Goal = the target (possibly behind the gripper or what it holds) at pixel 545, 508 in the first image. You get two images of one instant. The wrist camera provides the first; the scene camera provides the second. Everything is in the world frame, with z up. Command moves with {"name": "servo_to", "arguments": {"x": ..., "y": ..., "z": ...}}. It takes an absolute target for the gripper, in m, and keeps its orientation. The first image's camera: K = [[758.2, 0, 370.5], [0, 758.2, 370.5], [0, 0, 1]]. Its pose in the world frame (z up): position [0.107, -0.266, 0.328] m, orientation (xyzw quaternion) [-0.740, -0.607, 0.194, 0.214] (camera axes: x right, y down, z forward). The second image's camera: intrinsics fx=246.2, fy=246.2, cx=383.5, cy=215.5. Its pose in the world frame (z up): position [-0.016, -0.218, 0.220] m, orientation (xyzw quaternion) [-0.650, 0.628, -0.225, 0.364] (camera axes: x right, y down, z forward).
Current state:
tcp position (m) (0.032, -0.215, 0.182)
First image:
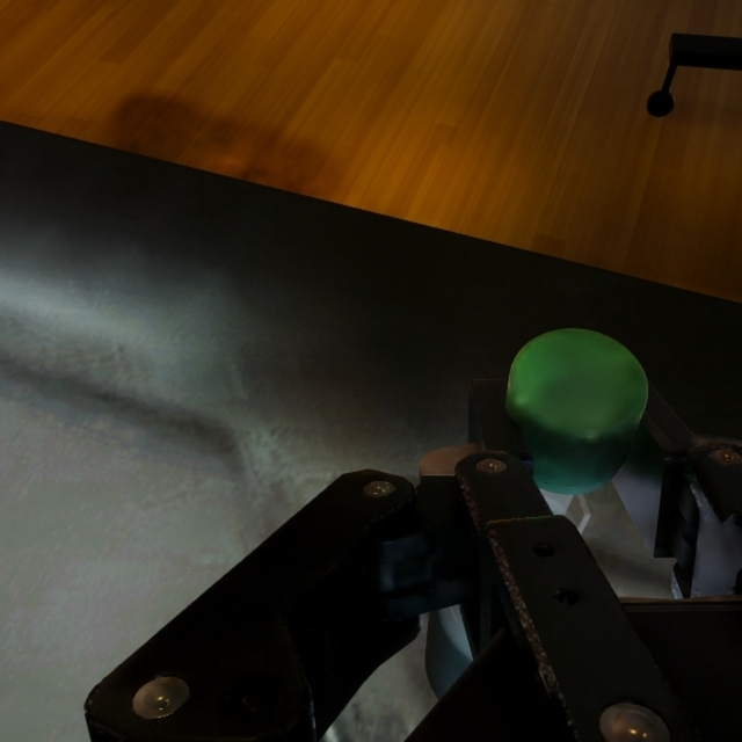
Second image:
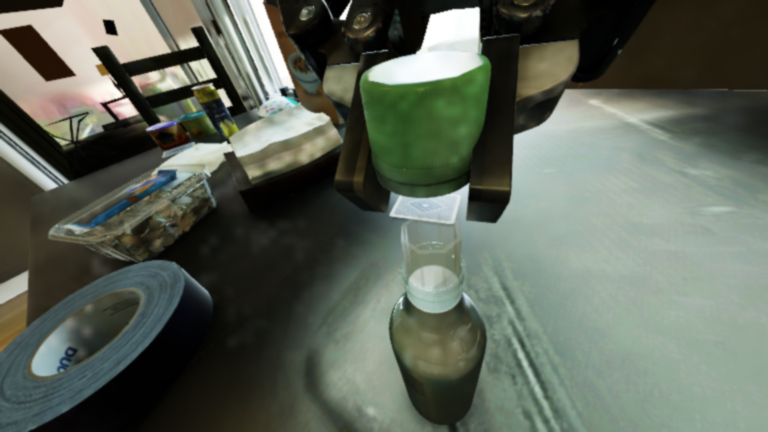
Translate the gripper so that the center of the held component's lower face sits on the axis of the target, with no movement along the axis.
{"name": "servo_to", "arguments": {"x": 0.036, "y": -0.215, "z": 0.182}}
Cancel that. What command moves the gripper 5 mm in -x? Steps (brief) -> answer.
Now at (0.032, -0.215, 0.182)
Move by (-0.005, 0.000, 0.000)
x: 0.032 - 0.005 = 0.027
y: -0.215 + 0.000 = -0.215
z: 0.182 + 0.000 = 0.182
Answer: {"name": "servo_to", "arguments": {"x": 0.027, "y": -0.215, "z": 0.182}}
